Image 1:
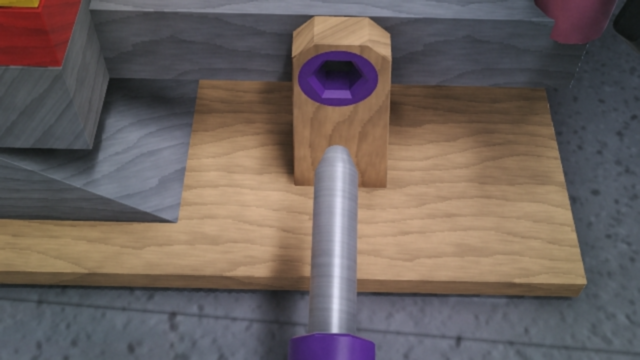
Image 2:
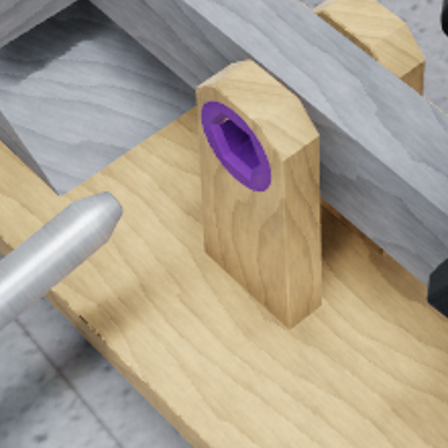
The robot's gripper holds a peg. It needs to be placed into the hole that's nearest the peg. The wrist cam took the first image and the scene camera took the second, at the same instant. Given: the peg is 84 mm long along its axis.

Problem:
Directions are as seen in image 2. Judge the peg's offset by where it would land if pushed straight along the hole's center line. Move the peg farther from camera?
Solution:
Yes
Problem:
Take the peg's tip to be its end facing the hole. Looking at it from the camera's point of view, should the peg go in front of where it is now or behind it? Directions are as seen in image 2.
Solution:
behind
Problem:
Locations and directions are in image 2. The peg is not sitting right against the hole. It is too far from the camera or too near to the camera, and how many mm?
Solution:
Too near to the camera, by 5.3 mm.
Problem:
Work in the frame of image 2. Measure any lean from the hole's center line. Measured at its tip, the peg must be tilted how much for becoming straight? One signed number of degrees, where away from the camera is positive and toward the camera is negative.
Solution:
+9°
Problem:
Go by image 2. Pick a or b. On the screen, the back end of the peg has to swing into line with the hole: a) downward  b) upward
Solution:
b
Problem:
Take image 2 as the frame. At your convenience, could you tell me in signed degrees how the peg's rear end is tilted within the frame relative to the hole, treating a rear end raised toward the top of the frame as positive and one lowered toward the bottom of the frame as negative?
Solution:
-5°
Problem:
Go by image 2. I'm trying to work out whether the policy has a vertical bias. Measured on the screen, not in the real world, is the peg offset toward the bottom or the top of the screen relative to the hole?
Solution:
Top
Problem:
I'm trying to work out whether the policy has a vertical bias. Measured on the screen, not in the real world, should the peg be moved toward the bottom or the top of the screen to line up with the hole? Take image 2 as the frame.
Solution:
Bottom
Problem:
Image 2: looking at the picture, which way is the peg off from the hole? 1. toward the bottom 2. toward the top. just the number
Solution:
2
